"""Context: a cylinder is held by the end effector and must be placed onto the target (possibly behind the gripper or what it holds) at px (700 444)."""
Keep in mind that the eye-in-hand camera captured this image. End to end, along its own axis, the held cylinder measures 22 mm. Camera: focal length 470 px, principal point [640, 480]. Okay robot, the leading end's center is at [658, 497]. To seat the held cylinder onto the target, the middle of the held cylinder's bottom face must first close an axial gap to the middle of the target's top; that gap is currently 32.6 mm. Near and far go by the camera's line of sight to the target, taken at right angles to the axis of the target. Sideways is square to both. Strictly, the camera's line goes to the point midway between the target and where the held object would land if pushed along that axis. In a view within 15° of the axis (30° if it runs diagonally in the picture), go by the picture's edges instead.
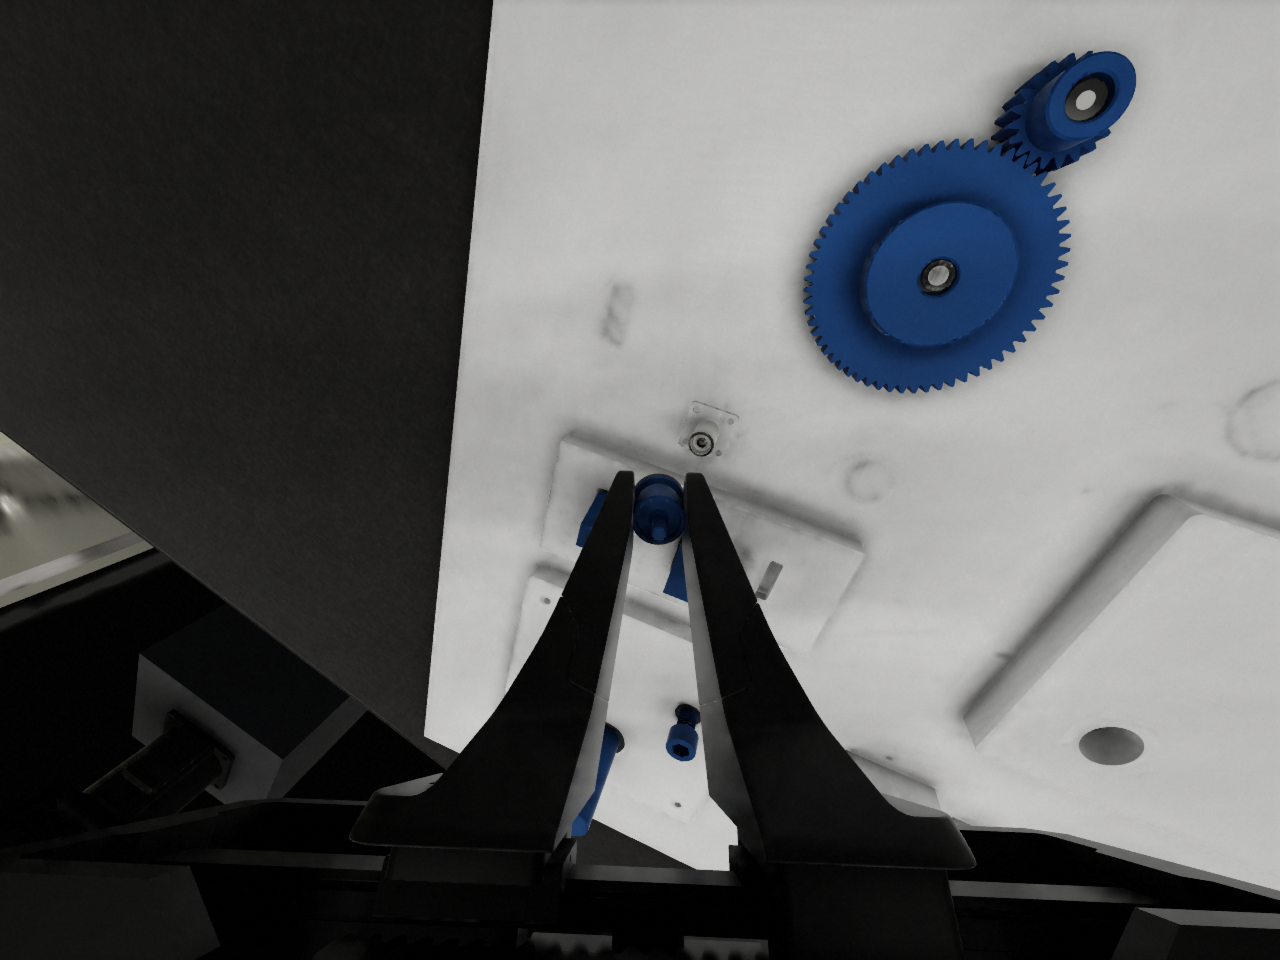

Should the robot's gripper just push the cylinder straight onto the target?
Not yet. Tilt the cylinder's tail end 11.7 deg left and 8.1 deg farther from the camera, pivoting on its leading end. Shift the cylinder 3 mm right and 8 mm closer to the camera. Then push it straight on.

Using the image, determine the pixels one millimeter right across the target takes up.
3.1

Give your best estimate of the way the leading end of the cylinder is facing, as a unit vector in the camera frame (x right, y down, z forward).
[0.03, -0.35, 0.94]

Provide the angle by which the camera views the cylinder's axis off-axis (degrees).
22.4

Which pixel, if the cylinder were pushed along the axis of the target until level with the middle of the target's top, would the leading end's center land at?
[681, 458]

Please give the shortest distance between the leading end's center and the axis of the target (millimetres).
8
